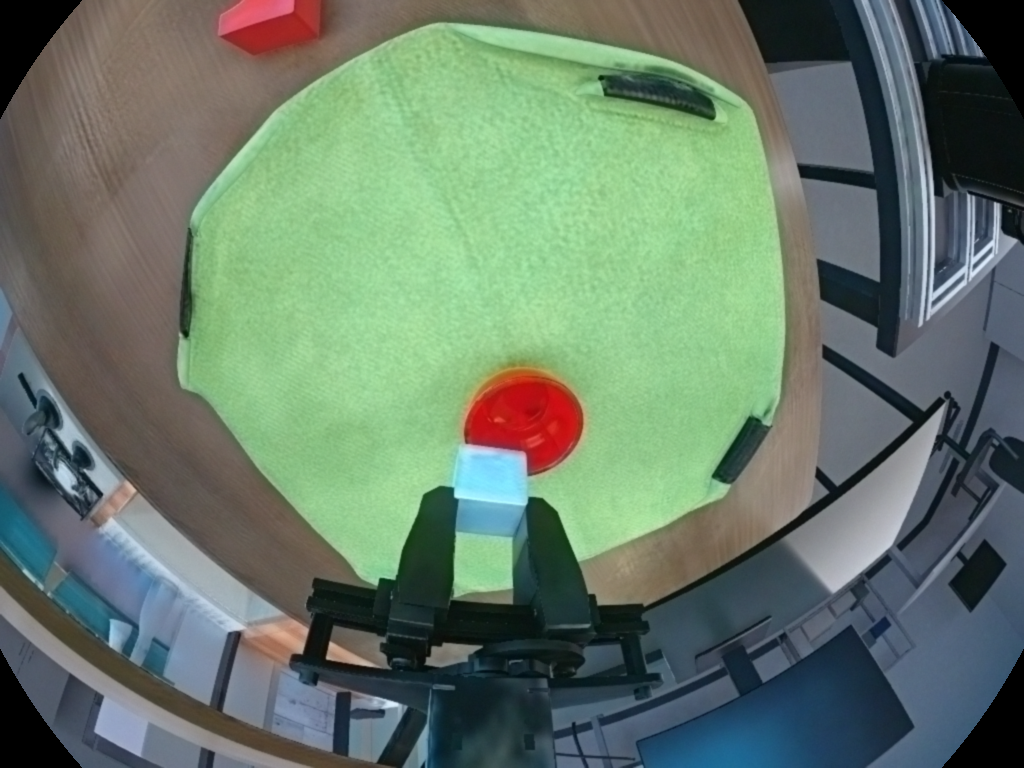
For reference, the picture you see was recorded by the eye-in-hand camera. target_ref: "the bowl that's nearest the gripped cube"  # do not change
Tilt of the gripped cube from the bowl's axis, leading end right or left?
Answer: Right

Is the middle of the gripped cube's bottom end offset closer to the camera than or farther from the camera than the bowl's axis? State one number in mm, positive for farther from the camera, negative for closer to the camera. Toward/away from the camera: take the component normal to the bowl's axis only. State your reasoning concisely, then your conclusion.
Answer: Leading end at (487, 466), bowl at (525, 431)
Gap along the axis ≈ 8.6 mm
Pushed straight in, it lands at (485, 452)
Its miss has a component of 11.4 px farther from the camera
Scale that way ≈ 2.04 px/mm
Offset = 11.4 / 2.04 = 5.6 mm
Answer: +5.6

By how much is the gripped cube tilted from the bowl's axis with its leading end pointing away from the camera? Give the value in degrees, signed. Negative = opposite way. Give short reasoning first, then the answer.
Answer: Leading end at (487, 466)
20 mm back along its center line: (486, 511)
If it were straight, that would be at (493, 503)
The difference has a component of 7.3 px farther from the camera
At about 2.03 px/mm, that's 7.3 / 2.03 = 3.6 mm
Its rear end leans asin(3.6 / 20) = 10° that way, so its leading end points closer to the camera
Answer: -10

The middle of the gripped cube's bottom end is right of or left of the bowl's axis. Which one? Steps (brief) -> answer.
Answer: Leading end at (487, 466), bowl at (525, 431)
Gap along the axis ≈ 8.6 mm
Pushed straight in, it lands at (485, 452)
Its miss has a component of 43.3 px left
Scale that way ≈ 2.56 px/mm
Offset = 43.3 / 2.56 = 16.9 mm
Answer: Left

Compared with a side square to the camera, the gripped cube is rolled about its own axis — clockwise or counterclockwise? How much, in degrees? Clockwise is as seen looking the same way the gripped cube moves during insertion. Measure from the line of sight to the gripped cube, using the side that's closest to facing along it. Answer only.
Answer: 8 deg clockwise

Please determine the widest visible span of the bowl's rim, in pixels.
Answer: 109

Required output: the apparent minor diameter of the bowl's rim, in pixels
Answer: 88

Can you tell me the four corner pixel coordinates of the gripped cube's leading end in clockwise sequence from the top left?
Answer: (459, 441), (526, 450), (512, 487), (452, 479)

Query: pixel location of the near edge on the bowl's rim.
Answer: (516, 384)

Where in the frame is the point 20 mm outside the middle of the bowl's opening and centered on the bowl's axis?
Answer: (535, 464)

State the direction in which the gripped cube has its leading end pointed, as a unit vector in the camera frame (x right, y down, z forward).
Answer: [-0.01, -0.64, 0.77]

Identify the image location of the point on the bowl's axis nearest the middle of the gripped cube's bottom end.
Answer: (529, 444)
